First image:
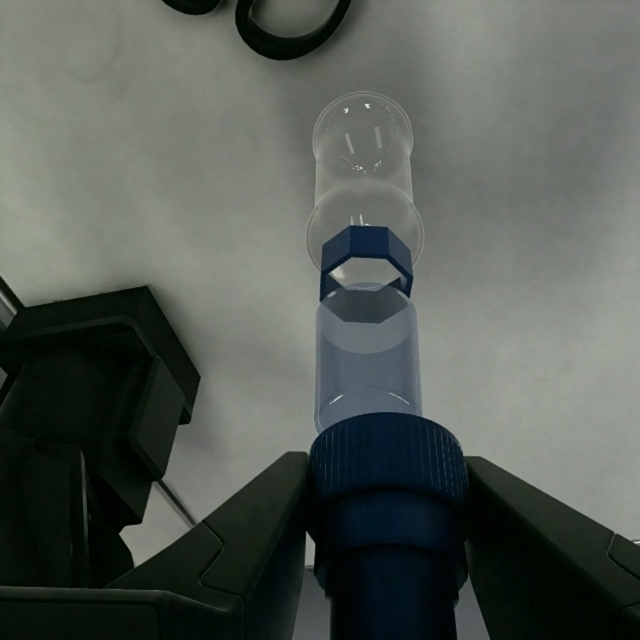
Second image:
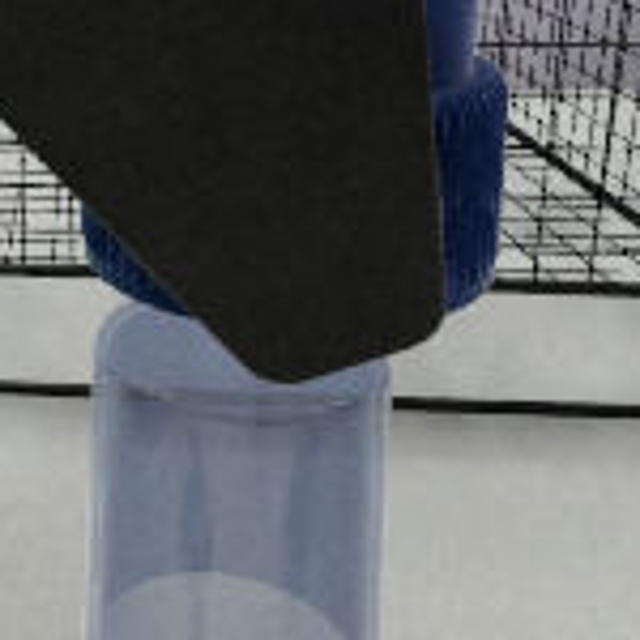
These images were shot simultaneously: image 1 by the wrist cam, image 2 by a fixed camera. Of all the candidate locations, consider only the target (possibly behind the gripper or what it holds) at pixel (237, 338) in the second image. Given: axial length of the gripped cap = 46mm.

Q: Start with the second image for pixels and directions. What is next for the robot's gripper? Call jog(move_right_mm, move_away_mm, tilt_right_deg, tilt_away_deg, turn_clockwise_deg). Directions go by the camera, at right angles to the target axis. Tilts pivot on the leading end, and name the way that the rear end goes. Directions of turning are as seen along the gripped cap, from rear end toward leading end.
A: jog(-2.5, -3.0, 1, 0, 0)
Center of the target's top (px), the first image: (368, 425)
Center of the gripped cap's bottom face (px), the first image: (385, 459)
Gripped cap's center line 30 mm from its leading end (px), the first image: (392, 634)
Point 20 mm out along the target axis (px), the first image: (370, 525)
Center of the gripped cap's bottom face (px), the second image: (277, 251)
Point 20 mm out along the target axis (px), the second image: (247, 69)
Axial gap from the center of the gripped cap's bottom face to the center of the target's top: 5.8 mm
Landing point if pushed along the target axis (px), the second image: (274, 323)
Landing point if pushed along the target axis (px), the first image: (384, 433)
